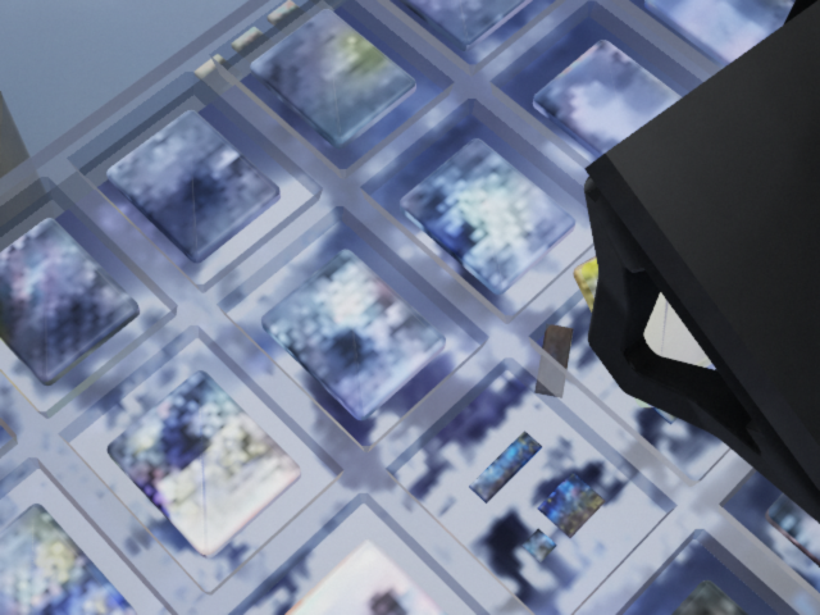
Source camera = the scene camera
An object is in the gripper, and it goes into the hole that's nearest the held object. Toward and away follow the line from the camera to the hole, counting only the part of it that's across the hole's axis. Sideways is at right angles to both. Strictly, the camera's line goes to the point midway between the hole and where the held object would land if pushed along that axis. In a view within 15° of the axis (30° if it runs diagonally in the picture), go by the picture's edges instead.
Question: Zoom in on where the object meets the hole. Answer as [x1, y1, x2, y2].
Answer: [340, 100, 820, 580]
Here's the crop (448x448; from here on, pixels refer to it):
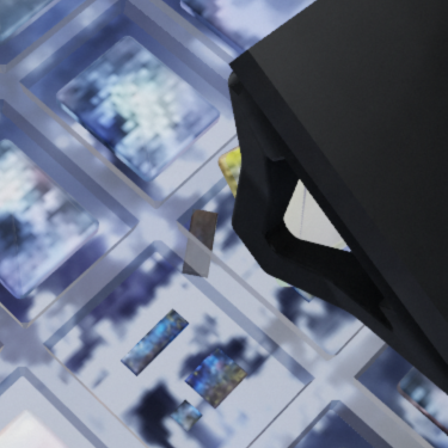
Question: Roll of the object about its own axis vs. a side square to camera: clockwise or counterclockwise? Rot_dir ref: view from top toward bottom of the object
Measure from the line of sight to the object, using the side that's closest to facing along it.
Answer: counterclockwise
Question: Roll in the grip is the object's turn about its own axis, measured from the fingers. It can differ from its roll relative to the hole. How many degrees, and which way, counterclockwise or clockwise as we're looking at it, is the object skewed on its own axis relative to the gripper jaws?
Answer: 7 degrees clockwise
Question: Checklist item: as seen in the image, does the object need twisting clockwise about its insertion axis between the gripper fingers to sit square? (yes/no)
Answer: No
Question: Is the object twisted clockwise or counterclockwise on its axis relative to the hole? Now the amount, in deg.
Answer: 12 degrees clockwise
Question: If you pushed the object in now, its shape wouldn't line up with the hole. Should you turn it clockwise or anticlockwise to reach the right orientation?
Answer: Turn it anticlockwise.
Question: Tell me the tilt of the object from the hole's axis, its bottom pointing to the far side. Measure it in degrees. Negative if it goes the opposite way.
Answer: 9
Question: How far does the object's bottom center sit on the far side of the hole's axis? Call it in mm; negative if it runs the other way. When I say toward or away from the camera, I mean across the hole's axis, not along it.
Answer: 2.7
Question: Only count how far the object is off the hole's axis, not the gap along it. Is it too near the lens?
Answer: No
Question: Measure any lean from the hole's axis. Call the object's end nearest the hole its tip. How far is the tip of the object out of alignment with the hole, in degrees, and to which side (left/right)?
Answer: 27 degrees, left
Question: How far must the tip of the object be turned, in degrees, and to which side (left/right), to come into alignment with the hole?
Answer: 27 degrees, right
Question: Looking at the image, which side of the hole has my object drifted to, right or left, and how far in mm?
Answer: Left, 6.3 mm
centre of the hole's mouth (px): (305, 235)
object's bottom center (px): (291, 198)
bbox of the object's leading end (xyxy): [213, 108, 365, 290]
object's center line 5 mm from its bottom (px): (303, 195)
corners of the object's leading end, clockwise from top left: (213, 159), (302, 108), (365, 235), (279, 290)
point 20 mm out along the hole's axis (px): (323, 196)
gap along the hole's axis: 8.6 mm
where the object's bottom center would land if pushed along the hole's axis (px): (283, 214)
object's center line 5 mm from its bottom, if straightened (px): (295, 187)
